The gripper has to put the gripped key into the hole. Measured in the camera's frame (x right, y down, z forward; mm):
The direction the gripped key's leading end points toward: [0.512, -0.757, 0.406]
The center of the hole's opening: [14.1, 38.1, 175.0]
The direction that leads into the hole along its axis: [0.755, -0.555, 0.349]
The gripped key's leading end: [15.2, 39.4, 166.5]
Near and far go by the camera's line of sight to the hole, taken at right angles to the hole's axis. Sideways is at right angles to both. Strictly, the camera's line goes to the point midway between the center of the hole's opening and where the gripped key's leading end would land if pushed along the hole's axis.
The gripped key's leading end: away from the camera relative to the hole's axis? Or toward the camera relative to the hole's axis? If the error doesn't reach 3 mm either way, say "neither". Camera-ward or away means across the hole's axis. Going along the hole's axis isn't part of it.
toward
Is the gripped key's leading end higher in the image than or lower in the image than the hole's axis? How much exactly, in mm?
lower, 3.6 mm
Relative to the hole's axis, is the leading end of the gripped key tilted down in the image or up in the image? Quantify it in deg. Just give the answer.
up, 18°
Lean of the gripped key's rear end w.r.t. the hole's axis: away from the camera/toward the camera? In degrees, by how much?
0°
